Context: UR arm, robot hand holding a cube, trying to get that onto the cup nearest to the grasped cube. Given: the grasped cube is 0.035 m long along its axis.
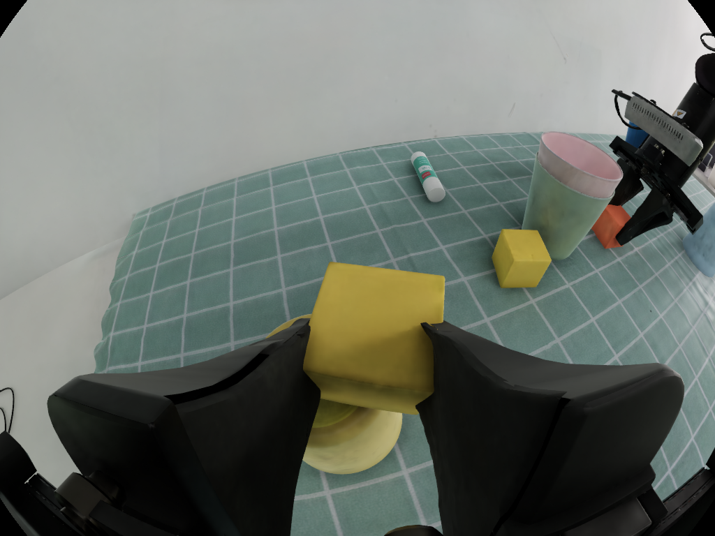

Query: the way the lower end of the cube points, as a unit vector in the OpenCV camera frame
[0.06, 0.61, 0.79]

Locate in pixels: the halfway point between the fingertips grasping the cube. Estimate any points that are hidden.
(371, 343)

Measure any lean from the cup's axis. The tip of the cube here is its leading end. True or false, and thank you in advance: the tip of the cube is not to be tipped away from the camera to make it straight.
True

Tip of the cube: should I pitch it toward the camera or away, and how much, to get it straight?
Toward, 3°

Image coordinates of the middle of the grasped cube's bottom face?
(376, 363)

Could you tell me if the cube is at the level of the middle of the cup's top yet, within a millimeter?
No

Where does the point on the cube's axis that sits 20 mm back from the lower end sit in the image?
(376, 341)

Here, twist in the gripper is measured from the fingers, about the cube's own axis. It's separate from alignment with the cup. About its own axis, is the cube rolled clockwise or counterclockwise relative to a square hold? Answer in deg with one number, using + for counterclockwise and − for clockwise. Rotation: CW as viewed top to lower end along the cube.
-11

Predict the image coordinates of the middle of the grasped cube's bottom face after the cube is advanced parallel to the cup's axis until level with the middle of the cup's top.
(376, 366)

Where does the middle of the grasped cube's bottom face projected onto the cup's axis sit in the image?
(311, 368)
